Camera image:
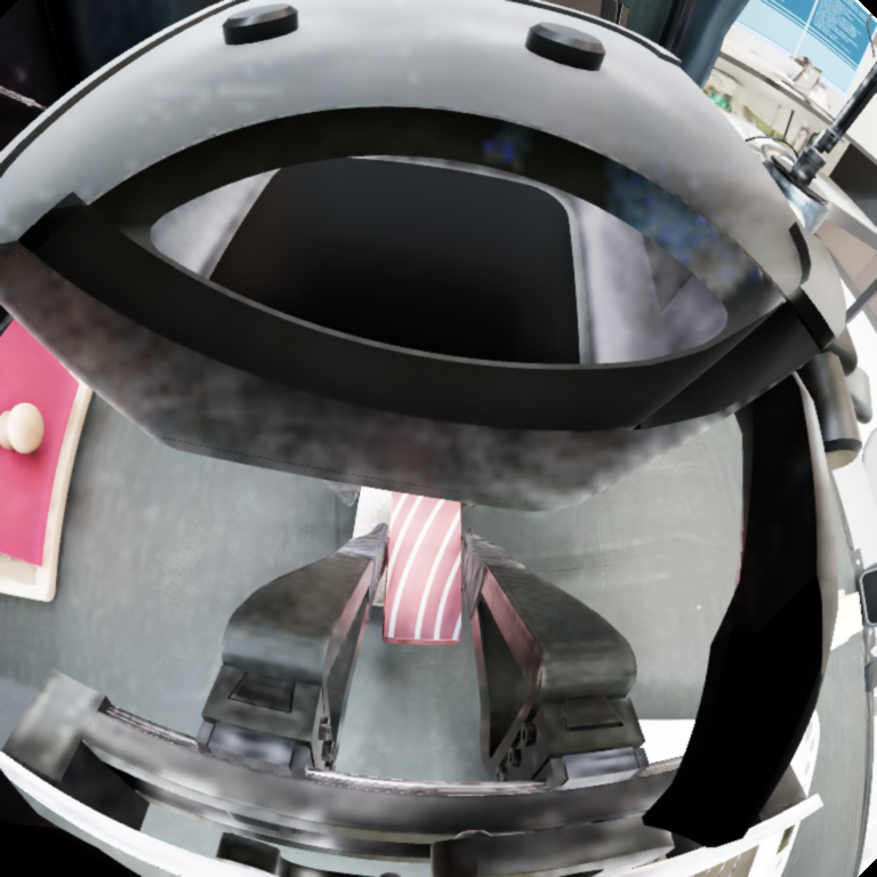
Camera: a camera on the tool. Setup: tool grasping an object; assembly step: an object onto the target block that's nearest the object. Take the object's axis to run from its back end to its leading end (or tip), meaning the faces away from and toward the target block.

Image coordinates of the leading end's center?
(422, 542)

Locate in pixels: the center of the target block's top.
(400, 518)

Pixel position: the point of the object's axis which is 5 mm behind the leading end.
(424, 536)

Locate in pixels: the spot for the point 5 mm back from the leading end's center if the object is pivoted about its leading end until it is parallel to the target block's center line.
(423, 539)

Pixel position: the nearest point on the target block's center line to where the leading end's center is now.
(400, 509)

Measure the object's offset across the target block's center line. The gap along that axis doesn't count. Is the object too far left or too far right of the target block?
right

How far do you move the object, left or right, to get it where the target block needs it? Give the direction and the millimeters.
8.2 mm left

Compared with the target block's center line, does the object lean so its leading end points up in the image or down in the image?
down

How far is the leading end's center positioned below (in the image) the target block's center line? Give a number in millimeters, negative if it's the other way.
12.3

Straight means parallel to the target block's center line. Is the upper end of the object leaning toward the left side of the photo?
No

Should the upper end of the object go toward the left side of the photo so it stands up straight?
Yes
